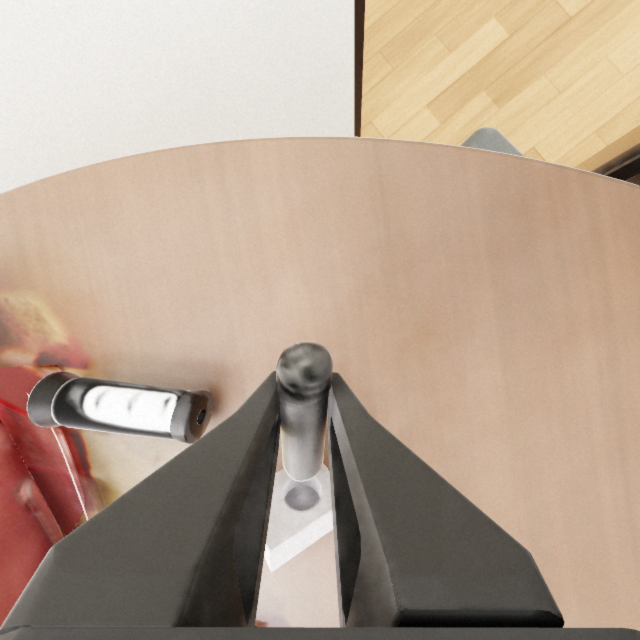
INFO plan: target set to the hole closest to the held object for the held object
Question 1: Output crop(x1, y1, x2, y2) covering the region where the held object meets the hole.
crop(230, 350, 430, 550)
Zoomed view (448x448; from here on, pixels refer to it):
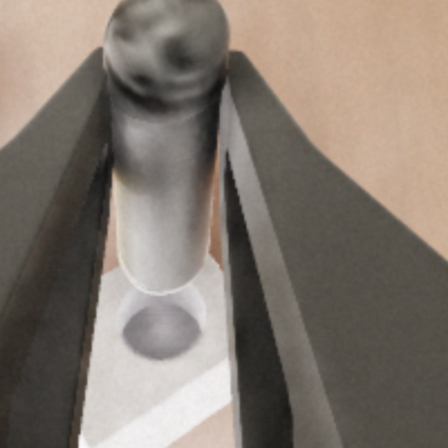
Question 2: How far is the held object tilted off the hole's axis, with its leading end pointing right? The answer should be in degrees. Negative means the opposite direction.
1
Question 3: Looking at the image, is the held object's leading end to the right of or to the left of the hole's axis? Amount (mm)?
Left, 0.2 mm
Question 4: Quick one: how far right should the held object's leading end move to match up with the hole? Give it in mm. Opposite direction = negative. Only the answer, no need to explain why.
0.2
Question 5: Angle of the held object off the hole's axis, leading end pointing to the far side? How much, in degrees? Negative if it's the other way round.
1
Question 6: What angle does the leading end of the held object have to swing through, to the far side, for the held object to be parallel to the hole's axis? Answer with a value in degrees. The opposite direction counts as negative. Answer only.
-1
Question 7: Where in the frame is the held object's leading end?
(162, 260)
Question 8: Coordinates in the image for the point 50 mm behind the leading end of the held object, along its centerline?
(163, 65)
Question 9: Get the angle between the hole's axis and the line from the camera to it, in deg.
28 deg
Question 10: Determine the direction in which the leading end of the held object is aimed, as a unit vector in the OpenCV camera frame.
[-0.03, 0.81, 0.58]
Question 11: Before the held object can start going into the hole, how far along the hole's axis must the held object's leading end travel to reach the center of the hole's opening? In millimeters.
18.0 mm
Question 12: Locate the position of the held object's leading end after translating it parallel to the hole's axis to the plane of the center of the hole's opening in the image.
(160, 312)
